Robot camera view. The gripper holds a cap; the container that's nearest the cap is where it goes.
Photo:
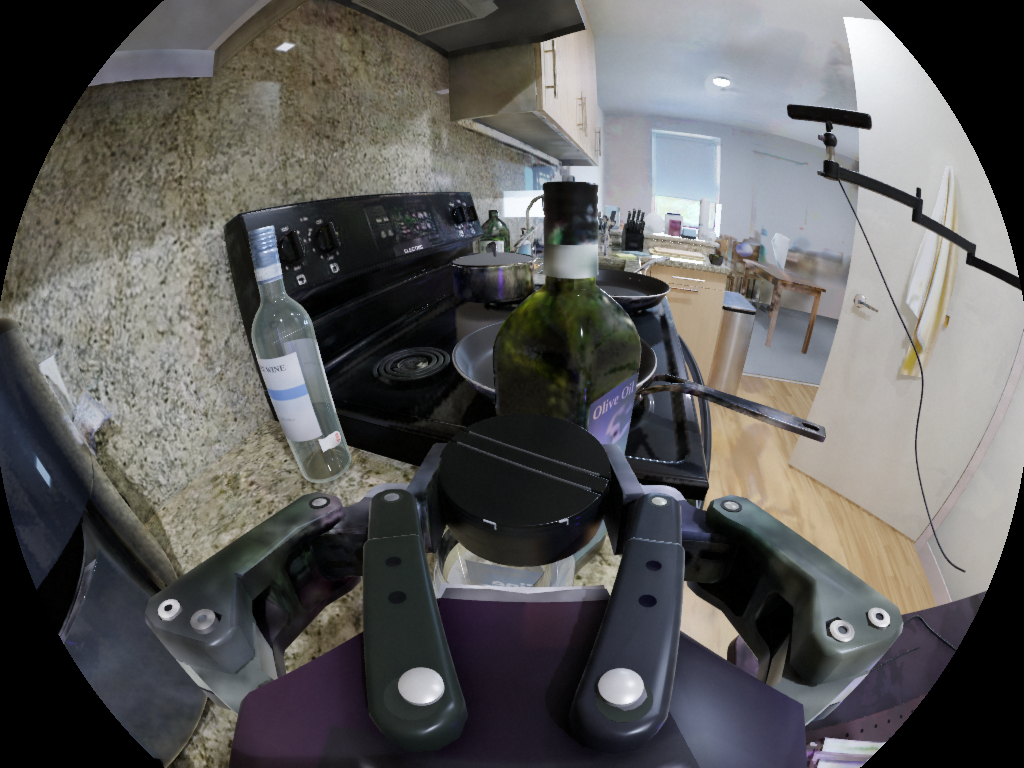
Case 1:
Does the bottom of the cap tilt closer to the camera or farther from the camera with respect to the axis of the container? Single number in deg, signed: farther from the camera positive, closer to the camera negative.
-1.3

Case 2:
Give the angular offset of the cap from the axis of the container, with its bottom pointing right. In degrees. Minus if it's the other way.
-0.7

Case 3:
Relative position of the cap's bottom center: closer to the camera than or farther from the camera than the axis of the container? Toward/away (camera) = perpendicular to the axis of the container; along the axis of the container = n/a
closer

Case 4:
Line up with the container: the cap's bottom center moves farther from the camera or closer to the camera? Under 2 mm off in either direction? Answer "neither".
farther
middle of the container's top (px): (492, 550)
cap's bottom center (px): (524, 502)
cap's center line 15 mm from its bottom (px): (524, 470)
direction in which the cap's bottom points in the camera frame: [0.02, 0.89, 0.46]
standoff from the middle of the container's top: 36 mm
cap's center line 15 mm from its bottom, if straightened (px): (523, 471)
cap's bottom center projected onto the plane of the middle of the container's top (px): (524, 557)
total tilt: 1.5°
